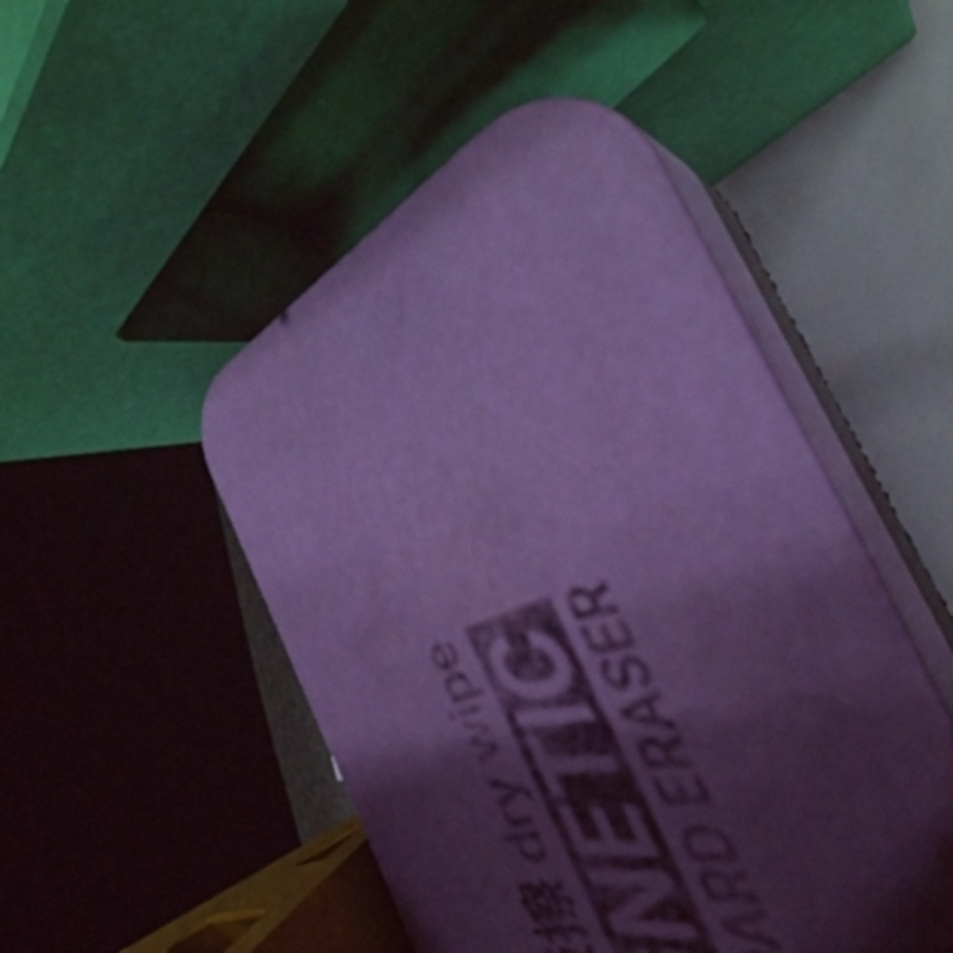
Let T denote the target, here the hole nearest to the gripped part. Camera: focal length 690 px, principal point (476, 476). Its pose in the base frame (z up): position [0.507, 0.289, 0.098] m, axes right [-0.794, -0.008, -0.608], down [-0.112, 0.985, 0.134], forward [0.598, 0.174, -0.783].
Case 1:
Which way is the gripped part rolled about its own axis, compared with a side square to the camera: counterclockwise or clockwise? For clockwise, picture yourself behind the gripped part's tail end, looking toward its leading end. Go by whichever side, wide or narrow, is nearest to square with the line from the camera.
counterclockwise

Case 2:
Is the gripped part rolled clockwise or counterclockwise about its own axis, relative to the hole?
clockwise

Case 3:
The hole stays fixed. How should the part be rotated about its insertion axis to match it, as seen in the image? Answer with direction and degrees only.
counterclockwise 5.6 degrees

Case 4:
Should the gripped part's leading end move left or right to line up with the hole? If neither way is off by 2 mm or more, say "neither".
neither

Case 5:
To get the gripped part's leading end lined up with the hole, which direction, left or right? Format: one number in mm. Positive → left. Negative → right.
0.1

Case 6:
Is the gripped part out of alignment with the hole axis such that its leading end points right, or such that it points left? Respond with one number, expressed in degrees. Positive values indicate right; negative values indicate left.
-1.3

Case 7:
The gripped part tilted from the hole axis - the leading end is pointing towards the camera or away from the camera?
towards

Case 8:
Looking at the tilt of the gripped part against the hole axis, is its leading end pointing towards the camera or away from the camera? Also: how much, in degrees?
towards, 3.2 deg

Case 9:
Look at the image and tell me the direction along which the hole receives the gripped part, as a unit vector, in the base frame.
[0.51, -0.86, 0.00]

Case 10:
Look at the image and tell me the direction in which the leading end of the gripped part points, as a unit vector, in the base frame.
[0.50, -0.86, 0.06]

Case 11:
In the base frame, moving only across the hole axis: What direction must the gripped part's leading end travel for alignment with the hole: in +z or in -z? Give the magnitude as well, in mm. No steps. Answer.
+z, 3.8 mm

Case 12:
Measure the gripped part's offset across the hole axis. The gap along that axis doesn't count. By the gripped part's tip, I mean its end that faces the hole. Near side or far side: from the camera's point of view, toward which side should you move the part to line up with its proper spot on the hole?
Near side

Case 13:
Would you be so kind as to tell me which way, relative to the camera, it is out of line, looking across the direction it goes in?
Away from the camera

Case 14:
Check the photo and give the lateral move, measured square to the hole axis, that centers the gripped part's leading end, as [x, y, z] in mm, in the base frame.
[-2.1, -1.2, 3.8]

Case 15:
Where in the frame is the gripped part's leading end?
(427, 265)

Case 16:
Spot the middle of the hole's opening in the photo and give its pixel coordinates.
(391, 190)

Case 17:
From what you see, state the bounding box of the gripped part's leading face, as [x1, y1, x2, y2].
[220, 99, 643, 366]

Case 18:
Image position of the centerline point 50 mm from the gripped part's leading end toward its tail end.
(659, 748)

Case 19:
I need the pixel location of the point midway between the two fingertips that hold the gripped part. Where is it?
(688, 754)

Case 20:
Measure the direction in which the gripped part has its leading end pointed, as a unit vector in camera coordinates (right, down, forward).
[-0.43, -0.90, 0.10]

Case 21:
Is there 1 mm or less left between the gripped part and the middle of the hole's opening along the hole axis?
no

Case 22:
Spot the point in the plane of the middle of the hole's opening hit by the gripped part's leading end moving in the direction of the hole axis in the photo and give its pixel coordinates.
(403, 213)

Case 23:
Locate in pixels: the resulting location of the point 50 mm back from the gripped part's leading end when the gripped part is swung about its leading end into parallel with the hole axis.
(652, 763)
